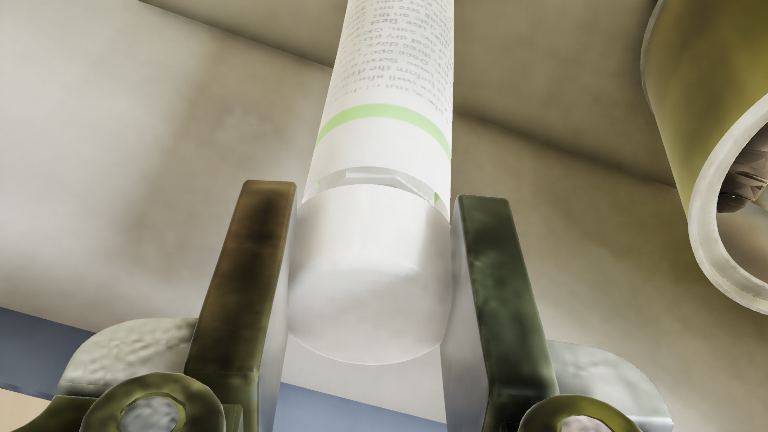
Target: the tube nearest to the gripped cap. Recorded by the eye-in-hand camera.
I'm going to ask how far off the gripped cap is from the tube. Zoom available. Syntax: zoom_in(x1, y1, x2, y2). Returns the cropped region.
zoom_in(200, 0, 480, 280)
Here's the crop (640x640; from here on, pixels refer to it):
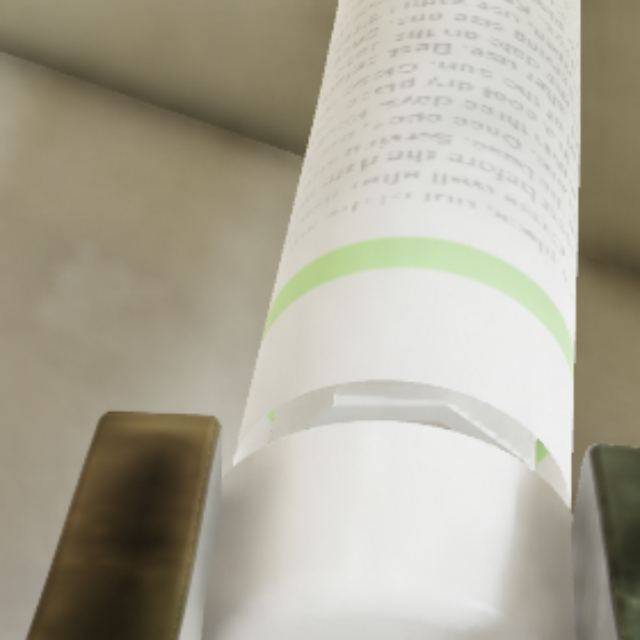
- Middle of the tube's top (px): (399, 504)
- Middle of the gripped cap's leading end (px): (390, 556)
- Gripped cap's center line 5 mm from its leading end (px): (386, 614)
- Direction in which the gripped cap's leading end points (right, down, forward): [0.04, -0.70, 0.71]
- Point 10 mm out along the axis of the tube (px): (387, 611)
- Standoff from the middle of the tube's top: 9.2 mm
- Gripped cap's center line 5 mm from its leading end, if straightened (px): (384, 614)
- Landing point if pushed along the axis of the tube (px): (401, 458)
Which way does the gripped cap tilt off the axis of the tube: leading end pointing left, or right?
Left
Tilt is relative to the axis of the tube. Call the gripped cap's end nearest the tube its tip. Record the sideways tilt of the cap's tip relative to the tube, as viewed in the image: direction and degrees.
Left, 2°
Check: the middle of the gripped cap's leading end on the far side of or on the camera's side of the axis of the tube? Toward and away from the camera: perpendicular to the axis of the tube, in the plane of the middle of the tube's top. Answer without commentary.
Camera's side
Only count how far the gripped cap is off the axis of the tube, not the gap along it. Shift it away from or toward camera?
Away
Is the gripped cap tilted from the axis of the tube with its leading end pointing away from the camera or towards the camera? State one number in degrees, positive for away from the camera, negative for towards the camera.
0
